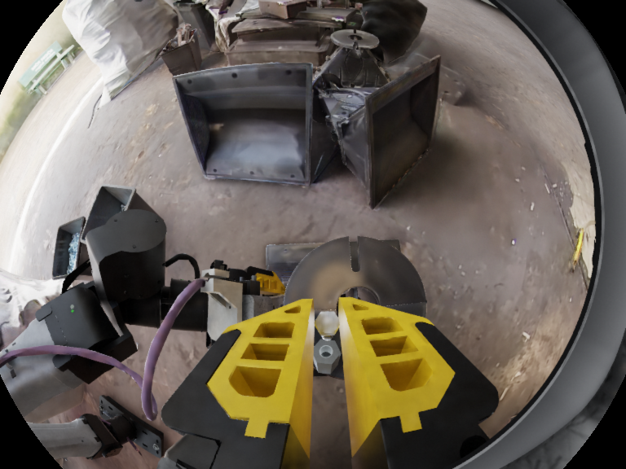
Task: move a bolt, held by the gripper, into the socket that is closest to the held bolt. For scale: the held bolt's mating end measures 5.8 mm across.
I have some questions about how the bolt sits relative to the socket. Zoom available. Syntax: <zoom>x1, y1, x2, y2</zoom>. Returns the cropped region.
<zoom>290, 300, 390, 400</zoom>
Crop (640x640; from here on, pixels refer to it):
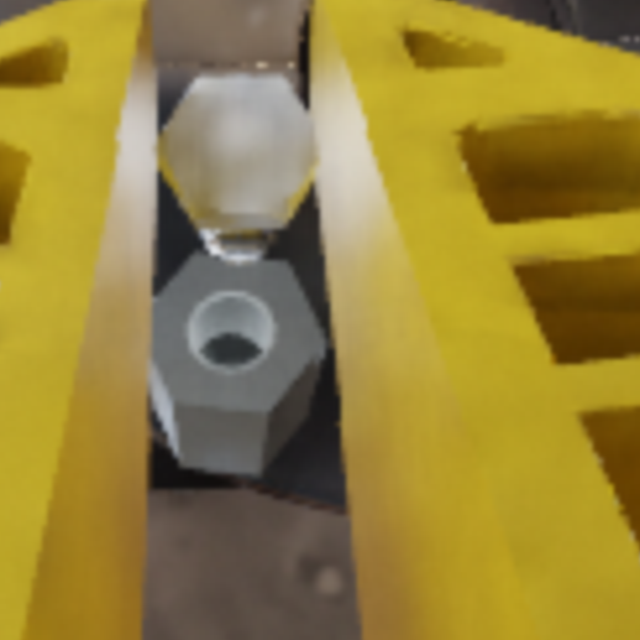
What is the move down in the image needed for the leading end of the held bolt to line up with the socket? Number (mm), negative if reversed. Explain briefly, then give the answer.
Leading end at (238, 231), socket at (231, 331)
Gap along the axis ≈ 17.4 mm
Pushed straight in, it lands at (236, 288)
Its miss has a component of 43.1 px up in the image
Scale that way ≈ 10.41 px/mm
Offset = 43.1 / 10.41 = 4.1 mm
Answer: +4.1
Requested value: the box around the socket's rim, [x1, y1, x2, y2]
[192, 296, 269, 367]
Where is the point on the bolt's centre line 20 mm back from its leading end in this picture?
(240, 160)
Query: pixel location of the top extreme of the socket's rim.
(230, 296)
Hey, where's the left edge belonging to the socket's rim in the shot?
(192, 332)
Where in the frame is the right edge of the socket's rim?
(269, 330)
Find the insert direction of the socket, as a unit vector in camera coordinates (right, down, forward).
[0.04, 0.67, 0.74]
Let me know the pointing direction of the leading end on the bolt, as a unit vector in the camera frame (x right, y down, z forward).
[0.05, 0.63, 0.78]
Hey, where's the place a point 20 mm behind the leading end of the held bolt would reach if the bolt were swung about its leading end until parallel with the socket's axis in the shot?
(241, 145)
